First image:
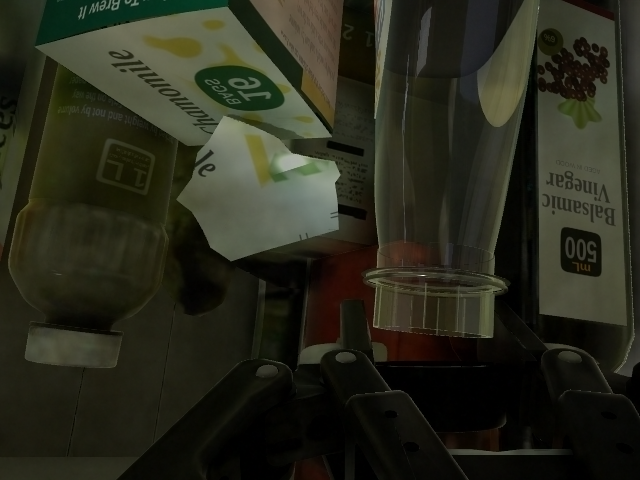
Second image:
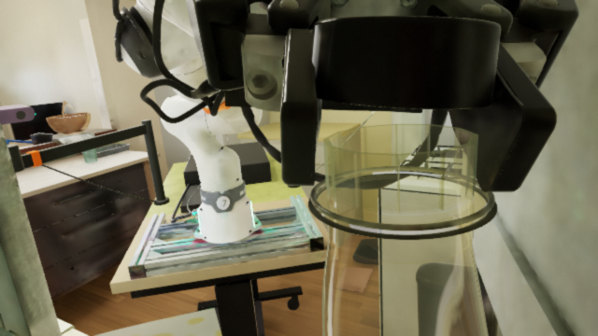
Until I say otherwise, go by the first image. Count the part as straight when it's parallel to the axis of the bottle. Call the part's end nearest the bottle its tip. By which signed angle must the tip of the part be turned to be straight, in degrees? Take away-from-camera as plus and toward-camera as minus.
+2°
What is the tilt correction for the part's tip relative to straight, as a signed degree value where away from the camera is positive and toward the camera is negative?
+2°
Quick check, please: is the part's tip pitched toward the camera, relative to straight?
Yes
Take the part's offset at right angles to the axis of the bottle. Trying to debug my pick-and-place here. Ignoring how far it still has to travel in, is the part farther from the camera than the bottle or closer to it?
Closer
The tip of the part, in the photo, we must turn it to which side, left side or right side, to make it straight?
right
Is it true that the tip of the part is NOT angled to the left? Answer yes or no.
no
